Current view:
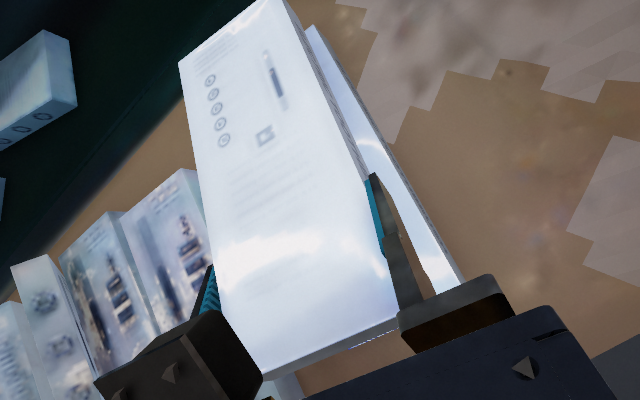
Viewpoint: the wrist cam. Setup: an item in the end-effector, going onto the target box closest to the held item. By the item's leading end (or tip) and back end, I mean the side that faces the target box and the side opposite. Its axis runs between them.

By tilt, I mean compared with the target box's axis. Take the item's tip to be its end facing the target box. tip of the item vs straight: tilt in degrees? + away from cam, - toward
-9°

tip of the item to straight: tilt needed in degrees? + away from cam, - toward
+9°

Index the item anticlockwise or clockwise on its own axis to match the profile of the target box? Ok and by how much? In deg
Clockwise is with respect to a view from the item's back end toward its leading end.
anticlockwise, 1°

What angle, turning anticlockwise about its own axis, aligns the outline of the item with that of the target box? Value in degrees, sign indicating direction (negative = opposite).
1

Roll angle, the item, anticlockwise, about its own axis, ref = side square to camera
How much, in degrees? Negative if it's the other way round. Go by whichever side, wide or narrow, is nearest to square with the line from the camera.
-28

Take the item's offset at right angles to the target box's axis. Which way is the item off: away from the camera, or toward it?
away

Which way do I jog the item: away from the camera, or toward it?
toward

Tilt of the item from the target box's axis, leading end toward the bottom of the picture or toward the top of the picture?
down

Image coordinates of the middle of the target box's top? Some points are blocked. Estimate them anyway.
(329, 179)

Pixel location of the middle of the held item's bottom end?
(287, 166)

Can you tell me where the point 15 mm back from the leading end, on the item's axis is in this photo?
(273, 155)

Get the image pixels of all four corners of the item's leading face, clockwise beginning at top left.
(206, 85), (297, 17), (434, 312), (272, 381)

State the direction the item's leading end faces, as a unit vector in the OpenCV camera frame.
[0.46, 0.32, 0.83]

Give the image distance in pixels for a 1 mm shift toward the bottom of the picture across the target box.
1.4

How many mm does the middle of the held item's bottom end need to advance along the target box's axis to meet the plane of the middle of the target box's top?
47.1 mm

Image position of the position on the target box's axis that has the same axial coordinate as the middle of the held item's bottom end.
(299, 171)

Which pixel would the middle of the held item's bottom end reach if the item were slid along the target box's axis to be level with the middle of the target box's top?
(319, 174)
